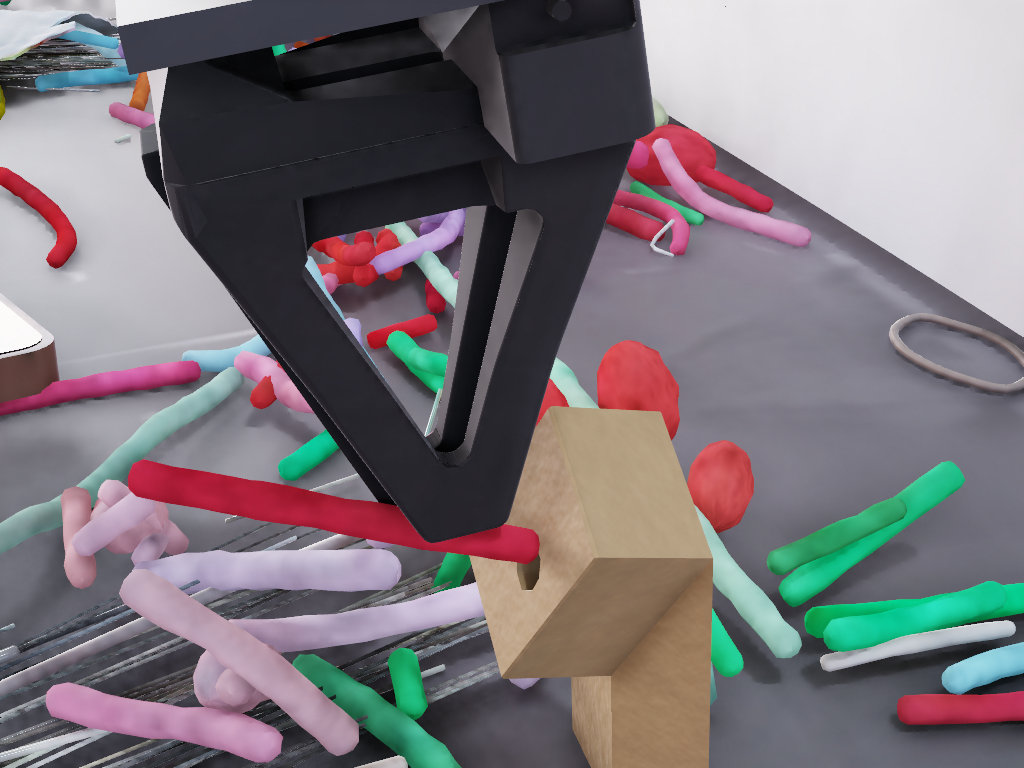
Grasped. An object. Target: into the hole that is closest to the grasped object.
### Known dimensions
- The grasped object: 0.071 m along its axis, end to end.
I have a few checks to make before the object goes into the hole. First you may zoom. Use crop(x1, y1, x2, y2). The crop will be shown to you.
crop(370, 410, 600, 640)
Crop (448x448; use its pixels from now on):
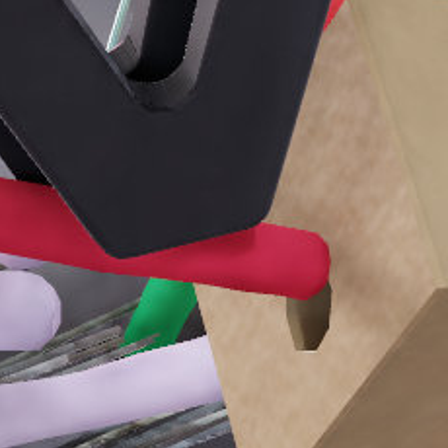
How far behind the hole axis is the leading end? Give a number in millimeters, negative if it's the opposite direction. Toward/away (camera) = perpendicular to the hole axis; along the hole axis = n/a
-7.0
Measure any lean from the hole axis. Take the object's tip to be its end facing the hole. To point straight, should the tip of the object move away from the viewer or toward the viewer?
away
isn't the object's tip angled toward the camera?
yes
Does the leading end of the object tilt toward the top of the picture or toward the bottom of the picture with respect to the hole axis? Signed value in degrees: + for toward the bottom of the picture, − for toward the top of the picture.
9
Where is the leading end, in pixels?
x=325, y=268
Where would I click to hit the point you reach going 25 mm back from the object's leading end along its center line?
x=59, y=221
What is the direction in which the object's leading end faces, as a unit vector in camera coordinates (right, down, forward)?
[0.92, 0.20, 0.34]
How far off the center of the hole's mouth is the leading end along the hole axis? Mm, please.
1.9 mm
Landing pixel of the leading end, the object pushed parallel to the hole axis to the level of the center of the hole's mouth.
x=344, y=269
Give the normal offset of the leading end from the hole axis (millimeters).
7.6 mm
